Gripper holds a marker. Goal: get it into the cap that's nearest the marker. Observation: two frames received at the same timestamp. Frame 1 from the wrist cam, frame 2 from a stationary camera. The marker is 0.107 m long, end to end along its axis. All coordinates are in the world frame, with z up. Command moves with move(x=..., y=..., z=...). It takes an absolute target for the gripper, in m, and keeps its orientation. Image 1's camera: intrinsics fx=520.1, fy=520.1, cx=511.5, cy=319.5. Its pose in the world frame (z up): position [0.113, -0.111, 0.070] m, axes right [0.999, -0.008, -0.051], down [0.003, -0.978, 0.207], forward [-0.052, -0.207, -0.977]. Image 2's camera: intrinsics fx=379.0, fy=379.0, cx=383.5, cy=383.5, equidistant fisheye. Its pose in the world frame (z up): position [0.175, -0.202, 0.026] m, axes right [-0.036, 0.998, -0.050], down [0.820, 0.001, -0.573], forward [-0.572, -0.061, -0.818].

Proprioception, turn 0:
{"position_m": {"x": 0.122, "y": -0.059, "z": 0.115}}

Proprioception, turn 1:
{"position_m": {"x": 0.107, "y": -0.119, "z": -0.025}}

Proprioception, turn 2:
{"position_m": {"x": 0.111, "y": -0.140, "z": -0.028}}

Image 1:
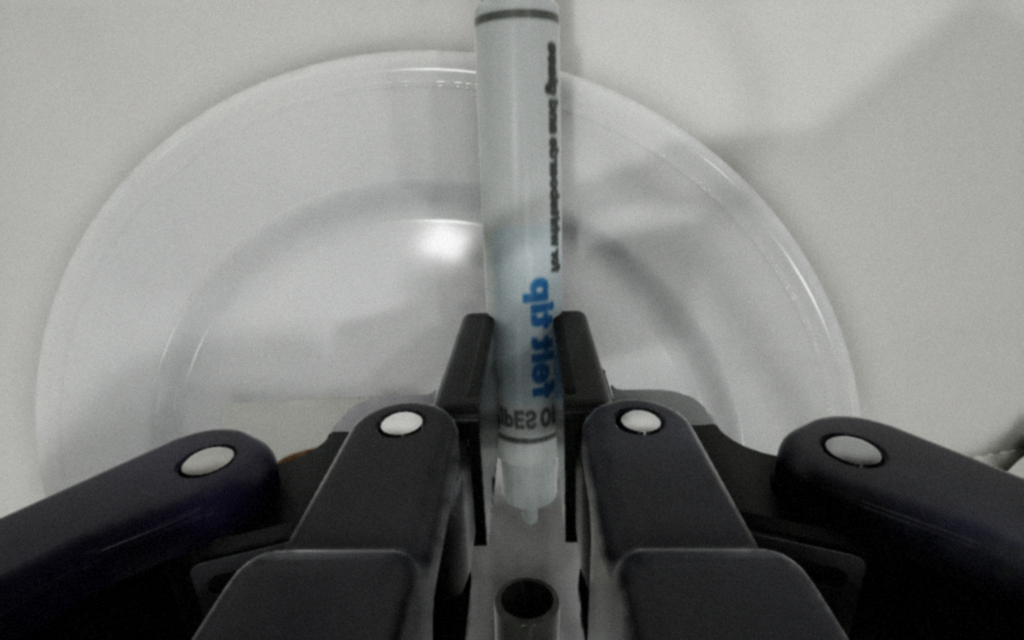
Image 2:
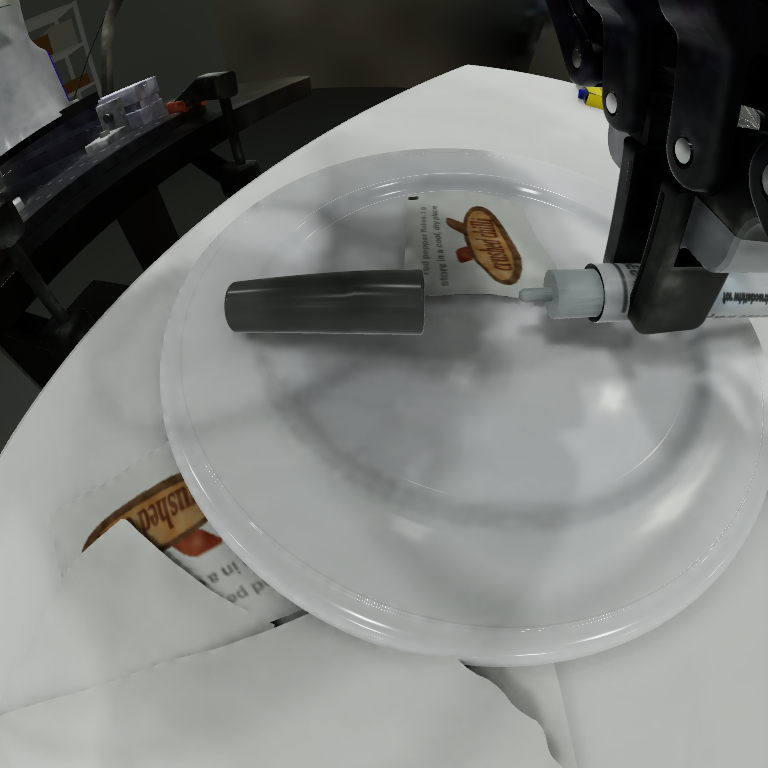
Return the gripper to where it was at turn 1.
move(x=0.107, y=-0.119, z=-0.025)
